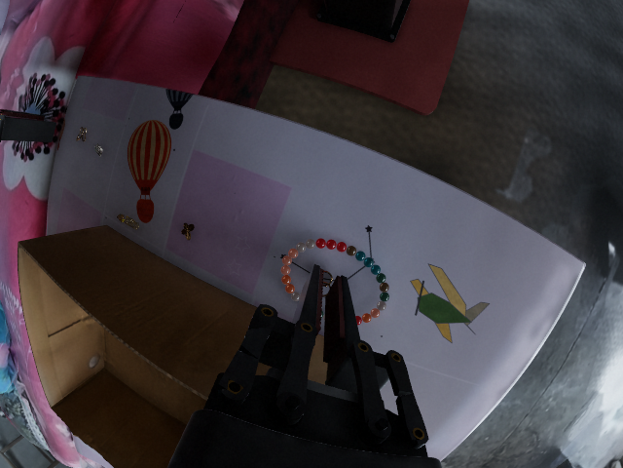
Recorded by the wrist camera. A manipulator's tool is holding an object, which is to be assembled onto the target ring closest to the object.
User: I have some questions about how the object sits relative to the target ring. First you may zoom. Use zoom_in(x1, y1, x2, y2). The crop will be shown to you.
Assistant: zoom_in(280, 230, 380, 330)
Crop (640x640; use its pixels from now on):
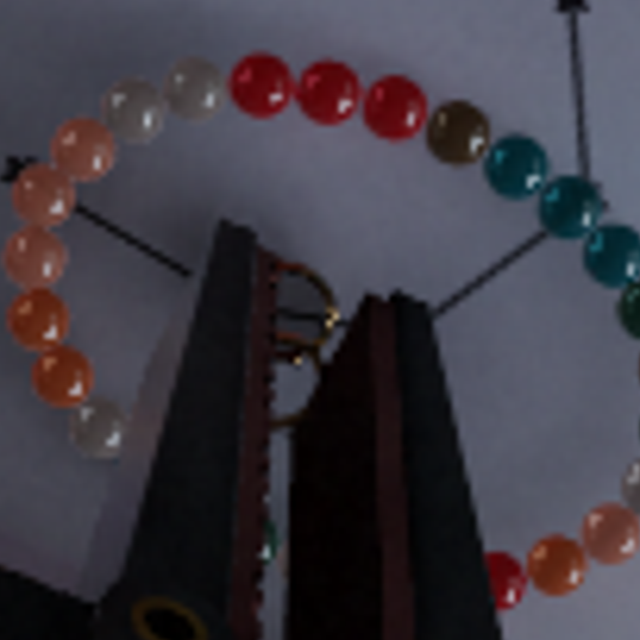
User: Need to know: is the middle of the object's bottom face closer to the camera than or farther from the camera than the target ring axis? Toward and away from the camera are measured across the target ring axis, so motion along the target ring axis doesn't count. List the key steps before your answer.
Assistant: Leading end at x=269, y=376, target ring at x=284, y=317
Gap along the axis ≈ 11.3 mm
Pushed straight on, it lands at x=282, y=344
Its miss has a component of 25.7 px farther from the camera
Scale that way ≈ 7.79 px/mm
Offset = 25.7 / 7.79 = 3.3 mm
Answer: farther
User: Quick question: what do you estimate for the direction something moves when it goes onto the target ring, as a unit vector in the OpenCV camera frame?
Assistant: [0.17, -0.15, 0.97]
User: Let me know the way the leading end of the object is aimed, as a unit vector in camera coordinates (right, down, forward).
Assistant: [0.04, -0.29, 0.96]
